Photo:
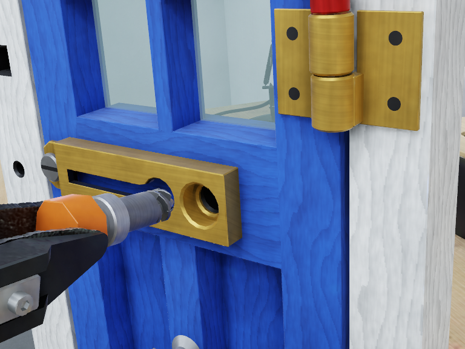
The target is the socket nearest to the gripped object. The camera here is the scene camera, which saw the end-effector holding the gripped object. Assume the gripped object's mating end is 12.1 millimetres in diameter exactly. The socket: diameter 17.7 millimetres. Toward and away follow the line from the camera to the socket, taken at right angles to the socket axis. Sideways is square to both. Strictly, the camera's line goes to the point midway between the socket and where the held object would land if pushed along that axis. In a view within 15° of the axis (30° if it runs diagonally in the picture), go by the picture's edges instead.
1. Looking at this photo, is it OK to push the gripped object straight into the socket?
Not yet. Swing the gripped object's back end 8° down in the image and 7° farther from the camera, pivoting on its leading end. Shift the gripped object 6.3 mm down in the image and 6.5 mm farther from the camera. Then guide it straight in.

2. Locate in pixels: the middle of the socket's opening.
(199,205)

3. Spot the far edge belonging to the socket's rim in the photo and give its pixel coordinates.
(185,213)

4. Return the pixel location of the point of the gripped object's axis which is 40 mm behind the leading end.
(92,223)

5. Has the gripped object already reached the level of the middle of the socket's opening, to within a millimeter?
No

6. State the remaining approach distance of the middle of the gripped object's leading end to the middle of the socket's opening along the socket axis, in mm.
18.2 mm

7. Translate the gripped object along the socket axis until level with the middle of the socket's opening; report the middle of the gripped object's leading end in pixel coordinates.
(202,185)

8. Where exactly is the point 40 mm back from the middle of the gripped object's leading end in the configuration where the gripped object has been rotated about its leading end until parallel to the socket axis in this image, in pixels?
(91,244)
